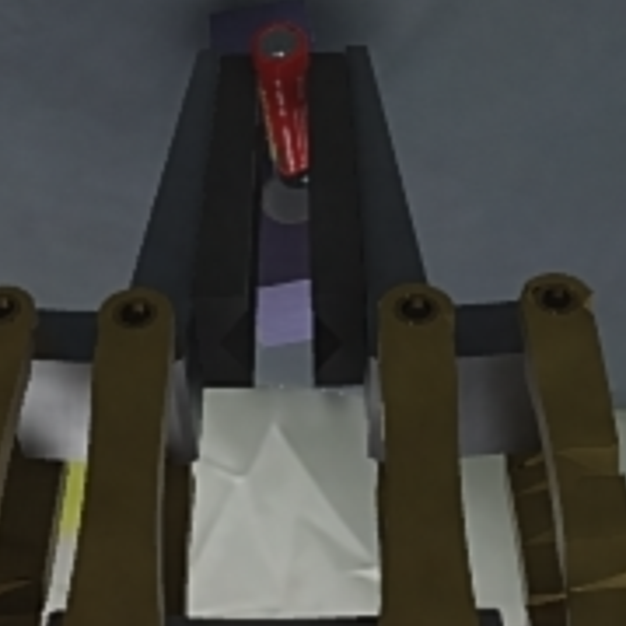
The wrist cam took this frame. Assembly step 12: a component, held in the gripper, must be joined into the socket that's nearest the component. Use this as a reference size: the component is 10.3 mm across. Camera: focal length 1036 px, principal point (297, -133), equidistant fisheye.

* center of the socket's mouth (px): (291, 196)
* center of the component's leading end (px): (298, 172)
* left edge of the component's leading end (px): (275, 176)
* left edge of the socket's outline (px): (265, 200)
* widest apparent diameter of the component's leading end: 47 px
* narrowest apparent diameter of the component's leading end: 39 px
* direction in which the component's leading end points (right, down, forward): [0.09, 0.76, 0.64]
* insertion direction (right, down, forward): [0.08, 0.75, 0.65]
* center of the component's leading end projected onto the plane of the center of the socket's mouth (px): (299, 175)
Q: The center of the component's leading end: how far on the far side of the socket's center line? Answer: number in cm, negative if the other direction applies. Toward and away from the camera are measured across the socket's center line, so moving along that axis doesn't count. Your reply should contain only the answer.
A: +0.50
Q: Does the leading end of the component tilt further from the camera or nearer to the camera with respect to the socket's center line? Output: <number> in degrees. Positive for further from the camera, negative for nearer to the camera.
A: -1
